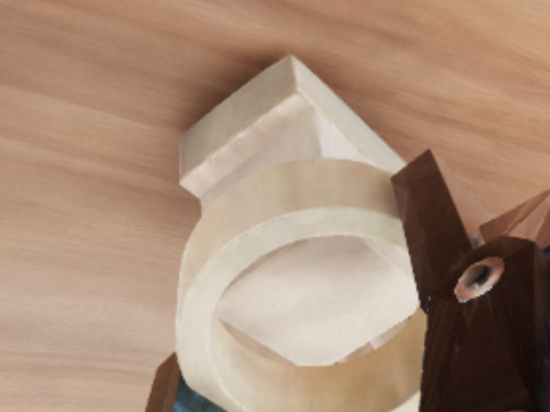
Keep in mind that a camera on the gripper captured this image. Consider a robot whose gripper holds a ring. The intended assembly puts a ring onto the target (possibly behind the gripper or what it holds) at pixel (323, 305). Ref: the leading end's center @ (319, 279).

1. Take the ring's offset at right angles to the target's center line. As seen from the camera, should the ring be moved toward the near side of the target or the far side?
far

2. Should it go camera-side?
No.

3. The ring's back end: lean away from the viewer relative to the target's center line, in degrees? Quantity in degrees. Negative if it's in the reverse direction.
-13

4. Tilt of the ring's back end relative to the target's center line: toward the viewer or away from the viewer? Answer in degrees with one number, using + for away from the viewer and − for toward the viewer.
-13

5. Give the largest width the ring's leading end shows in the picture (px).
273 px

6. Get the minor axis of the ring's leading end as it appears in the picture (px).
225 px

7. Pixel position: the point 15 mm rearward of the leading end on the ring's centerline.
(330, 339)

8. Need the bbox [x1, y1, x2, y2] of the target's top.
[200, 215, 438, 378]

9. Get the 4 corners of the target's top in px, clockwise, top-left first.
(200, 310), (333, 215), (438, 299), (314, 378)

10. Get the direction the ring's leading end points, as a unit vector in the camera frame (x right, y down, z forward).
[-0.17, -0.52, 0.84]

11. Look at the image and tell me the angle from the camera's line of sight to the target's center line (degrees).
49°

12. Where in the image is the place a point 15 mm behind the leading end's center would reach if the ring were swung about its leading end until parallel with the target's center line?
(333, 357)

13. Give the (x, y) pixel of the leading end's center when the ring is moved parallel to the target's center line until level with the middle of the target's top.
(313, 244)
